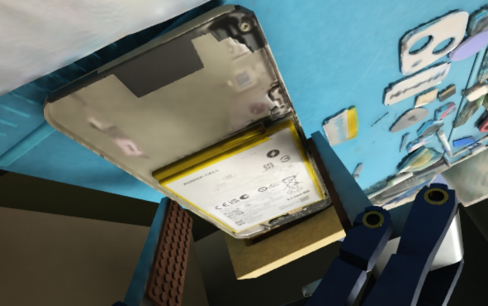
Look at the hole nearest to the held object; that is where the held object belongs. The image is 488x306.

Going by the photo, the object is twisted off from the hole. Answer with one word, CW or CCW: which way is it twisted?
CW
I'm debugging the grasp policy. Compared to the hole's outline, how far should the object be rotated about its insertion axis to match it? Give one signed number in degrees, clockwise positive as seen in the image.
-3°
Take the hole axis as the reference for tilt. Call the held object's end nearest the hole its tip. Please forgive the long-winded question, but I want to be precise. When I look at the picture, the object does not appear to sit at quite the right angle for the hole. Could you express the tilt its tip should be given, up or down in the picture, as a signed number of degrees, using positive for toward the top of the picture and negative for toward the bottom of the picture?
+10°
